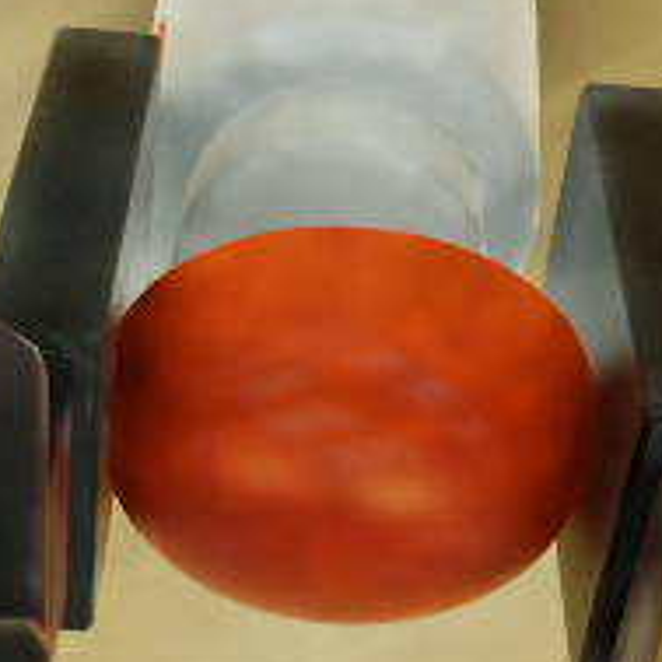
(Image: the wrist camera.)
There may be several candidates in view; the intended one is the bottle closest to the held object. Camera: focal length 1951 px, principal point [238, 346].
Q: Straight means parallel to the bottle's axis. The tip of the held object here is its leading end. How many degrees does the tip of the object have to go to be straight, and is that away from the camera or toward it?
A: 20.0°, away from the camera
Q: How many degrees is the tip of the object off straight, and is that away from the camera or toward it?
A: 20.0°, toward the camera
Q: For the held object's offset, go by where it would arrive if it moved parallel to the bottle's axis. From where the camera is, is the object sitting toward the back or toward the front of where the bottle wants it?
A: front
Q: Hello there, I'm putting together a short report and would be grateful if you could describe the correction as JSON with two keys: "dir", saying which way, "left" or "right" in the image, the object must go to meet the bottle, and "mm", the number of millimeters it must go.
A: {"dir": "left", "mm": 1.6}
